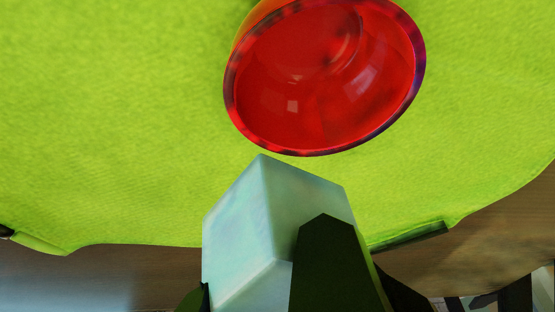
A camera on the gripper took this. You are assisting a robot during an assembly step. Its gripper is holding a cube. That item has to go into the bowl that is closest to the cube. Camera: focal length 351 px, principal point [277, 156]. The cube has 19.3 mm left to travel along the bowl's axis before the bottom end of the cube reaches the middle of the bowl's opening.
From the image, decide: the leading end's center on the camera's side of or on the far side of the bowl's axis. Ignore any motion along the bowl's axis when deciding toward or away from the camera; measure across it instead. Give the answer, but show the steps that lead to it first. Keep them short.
Leading end at [272, 200], bowl at [324, 92]
Gap along the axis ≈ 19.3 mm
Pushed straight in, it lands at [264, 139]
Its miss has a component of 33.2 px away from the camera
Scale that way ≈ 2.88 px/mm
Offset = 33.2 / 2.88 = 11.5 mm
=> Far side
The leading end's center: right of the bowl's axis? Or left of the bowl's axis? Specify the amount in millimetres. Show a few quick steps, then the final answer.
Leading end at [272, 200], bowl at [324, 92]
Gap along the axis ≈ 19.3 mm
Pushed straight in, it lands at [264, 139]
Its miss has a component of 67.5 px left
Scale that way ≈ 4.02 px/mm
Offset = 67.5 / 4.02 = 16.8 mm
=> Left, 16.8 mm
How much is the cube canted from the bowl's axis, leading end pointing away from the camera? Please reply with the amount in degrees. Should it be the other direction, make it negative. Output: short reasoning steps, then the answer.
If it were straight, the cube would be seen about 57° from end-on
It's seen about 52° from end-on
Its back end leans 57 - 52 = 5° towards the camera, so its leading end points away from the camera
=> 5
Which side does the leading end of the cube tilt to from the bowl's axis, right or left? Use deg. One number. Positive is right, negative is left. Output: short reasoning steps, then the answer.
Leading end at [272, 200]
20 mm back along its center line: [285, 284]
If it were straight, that would be at [282, 288]
The difference has a component of 4.5 px right
At about 5.25 px/mm, that's 4.5 / 5.25 = 0.9 mm
Its back end leans asin(0.9 / 20) = 3° that way, so its leading end points left
=> -3
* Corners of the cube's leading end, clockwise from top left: [259, 149], [344, 184], [281, 239], [201, 217]
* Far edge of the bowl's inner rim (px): [330, 150]
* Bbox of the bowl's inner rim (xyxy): [234, 4, 415, 151]
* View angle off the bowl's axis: 42 degrees
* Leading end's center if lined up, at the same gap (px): [343, 155]
